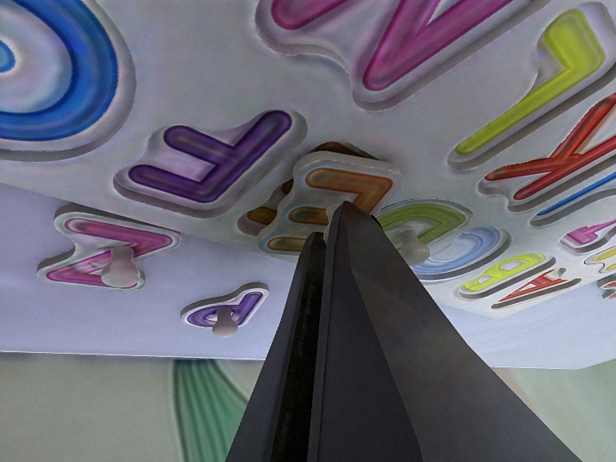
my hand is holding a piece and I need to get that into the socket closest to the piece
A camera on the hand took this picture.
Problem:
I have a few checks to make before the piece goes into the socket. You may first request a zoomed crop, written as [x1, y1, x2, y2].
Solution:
[160, 50, 430, 320]
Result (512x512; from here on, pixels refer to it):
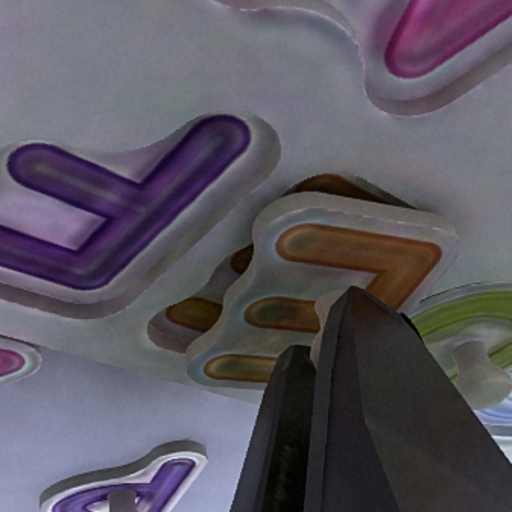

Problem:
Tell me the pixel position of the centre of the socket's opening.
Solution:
x=296, y=290

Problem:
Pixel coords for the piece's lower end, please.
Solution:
x=310, y=300

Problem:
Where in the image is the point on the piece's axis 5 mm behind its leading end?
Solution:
x=316, y=327

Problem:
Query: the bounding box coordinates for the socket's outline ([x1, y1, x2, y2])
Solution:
[150, 176, 450, 374]

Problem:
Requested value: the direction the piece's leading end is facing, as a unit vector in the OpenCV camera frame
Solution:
[-0.17, -0.83, 0.53]

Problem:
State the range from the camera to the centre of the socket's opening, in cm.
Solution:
12.4 cm

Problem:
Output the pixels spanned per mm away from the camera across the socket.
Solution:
3.7

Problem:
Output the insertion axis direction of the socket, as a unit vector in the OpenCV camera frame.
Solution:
[-0.18, -0.83, 0.52]

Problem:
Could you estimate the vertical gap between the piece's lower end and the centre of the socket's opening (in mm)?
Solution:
2

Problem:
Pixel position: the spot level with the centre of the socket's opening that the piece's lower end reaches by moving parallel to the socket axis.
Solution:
x=307, y=289

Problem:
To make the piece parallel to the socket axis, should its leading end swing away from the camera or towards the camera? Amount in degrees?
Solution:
0°

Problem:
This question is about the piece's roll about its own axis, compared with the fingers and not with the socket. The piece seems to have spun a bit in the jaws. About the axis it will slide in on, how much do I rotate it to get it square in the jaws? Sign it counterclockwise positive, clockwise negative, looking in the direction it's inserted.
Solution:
-15°

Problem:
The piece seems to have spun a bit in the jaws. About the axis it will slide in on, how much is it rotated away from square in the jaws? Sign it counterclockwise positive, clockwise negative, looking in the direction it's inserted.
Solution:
15°

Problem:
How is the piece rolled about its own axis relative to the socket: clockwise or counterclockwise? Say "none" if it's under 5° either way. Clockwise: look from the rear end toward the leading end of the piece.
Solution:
Counterclockwise

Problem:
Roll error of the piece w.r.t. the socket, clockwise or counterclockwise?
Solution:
Counterclockwise

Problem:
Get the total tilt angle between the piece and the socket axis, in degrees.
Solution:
1
